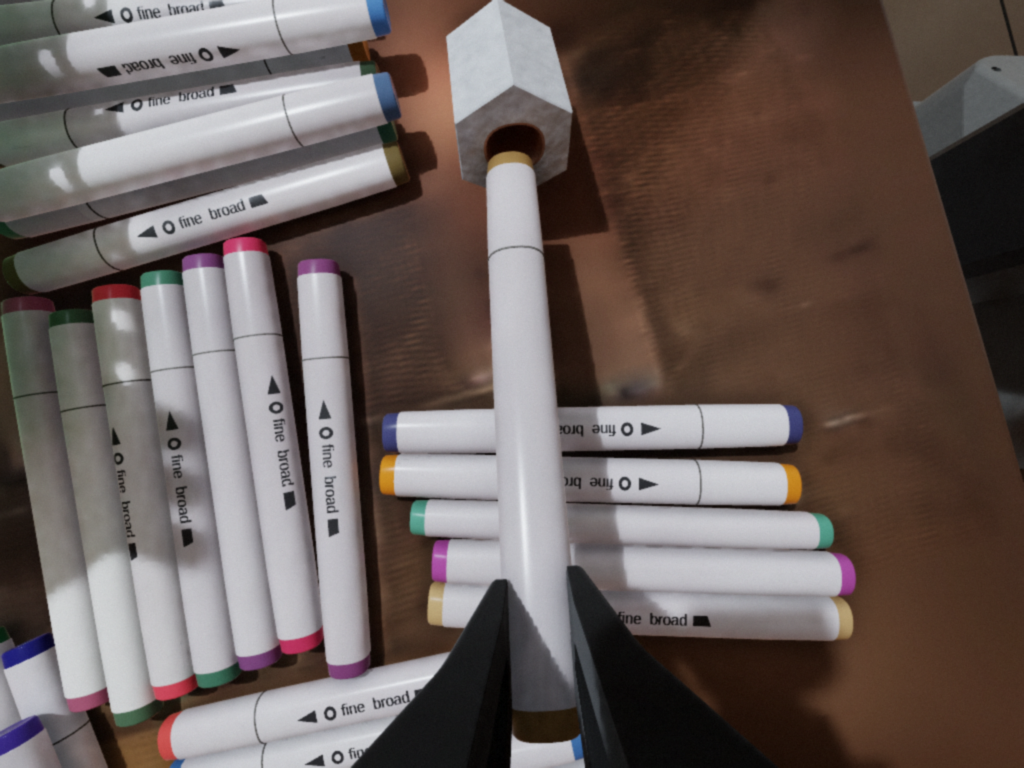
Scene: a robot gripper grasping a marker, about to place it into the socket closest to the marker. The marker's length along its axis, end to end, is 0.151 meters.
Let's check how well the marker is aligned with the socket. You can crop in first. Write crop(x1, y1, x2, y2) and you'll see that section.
crop(350, 20, 610, 280)
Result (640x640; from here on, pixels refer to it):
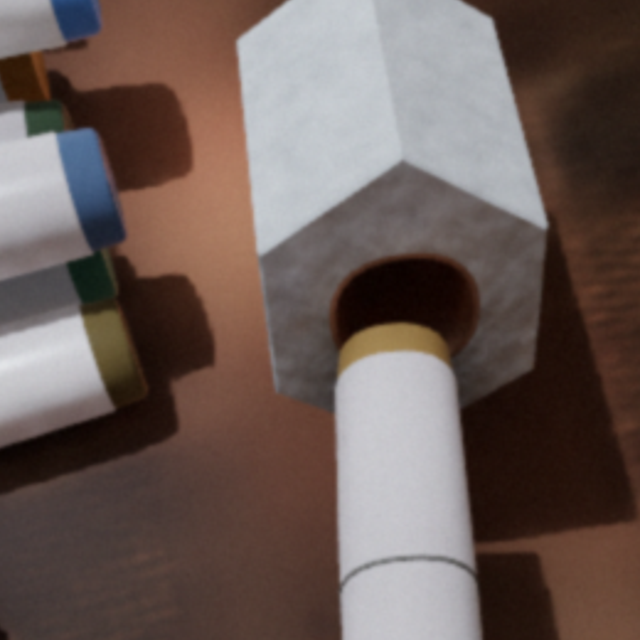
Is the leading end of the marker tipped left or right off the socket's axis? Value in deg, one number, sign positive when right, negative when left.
4
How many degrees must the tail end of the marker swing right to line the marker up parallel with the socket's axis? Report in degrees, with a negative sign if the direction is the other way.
4
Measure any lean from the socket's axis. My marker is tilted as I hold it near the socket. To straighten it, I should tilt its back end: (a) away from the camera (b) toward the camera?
b
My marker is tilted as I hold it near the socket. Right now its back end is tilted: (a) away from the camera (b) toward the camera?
a
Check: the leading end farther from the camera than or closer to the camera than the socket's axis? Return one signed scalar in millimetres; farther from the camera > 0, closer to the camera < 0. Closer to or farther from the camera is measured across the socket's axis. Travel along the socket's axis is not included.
4.3
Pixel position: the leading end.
x=393, y=358
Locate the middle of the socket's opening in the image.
x=404, y=316
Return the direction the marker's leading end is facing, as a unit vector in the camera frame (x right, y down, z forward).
[-0.05, -0.93, 0.37]
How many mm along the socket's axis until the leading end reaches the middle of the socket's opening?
1.9 mm
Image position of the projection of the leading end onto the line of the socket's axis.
x=406, y=326
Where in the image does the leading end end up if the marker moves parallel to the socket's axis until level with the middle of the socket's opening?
x=392, y=348
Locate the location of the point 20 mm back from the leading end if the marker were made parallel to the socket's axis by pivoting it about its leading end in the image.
x=412, y=471
